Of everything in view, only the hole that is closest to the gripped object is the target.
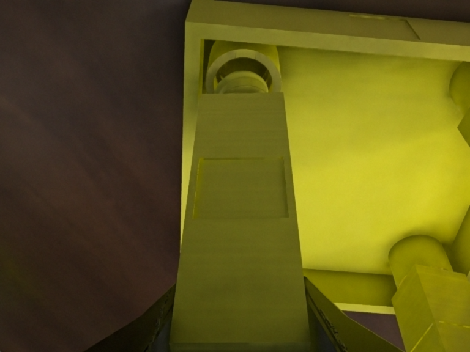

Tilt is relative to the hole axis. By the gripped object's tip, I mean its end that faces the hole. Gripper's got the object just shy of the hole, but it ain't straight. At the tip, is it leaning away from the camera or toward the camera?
Toward

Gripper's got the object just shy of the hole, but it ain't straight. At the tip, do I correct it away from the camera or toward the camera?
Away

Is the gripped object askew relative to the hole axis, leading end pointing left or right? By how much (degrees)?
1° left
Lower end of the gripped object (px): x=243, y=91
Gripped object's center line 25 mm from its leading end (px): x=243, y=126
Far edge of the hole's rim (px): x=242, y=111
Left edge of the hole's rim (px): x=213, y=84
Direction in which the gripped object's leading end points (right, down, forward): [0.01, -0.65, 0.76]
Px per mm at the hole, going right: 2.4
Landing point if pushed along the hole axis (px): x=243, y=86
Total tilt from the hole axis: 5°
